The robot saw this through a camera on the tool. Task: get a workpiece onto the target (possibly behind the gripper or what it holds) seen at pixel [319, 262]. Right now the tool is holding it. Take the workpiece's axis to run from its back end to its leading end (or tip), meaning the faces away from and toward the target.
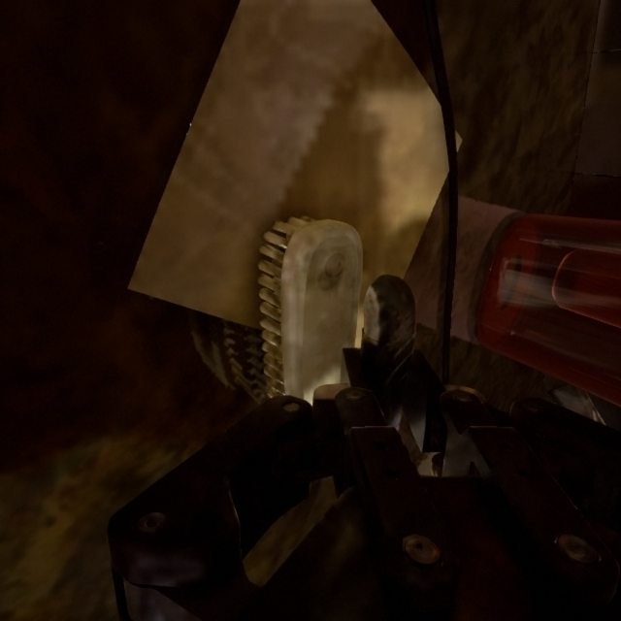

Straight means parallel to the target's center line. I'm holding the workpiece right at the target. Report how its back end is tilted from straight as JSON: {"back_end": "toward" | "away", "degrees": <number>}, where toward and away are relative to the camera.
{"back_end": "toward", "degrees": 1.5}
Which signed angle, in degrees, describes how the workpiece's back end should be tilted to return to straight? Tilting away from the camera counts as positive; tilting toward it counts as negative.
+1.5°
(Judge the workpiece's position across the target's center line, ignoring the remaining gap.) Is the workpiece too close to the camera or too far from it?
Too close
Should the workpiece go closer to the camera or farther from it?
Farther
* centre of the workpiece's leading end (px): [292, 325]
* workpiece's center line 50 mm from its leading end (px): [371, 367]
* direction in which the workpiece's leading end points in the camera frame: [-0.65, -0.31, 0.69]
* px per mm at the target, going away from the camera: 1.4
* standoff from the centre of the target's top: 3.2 mm
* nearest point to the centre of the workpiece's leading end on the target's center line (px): [324, 263]
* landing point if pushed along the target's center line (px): [287, 323]
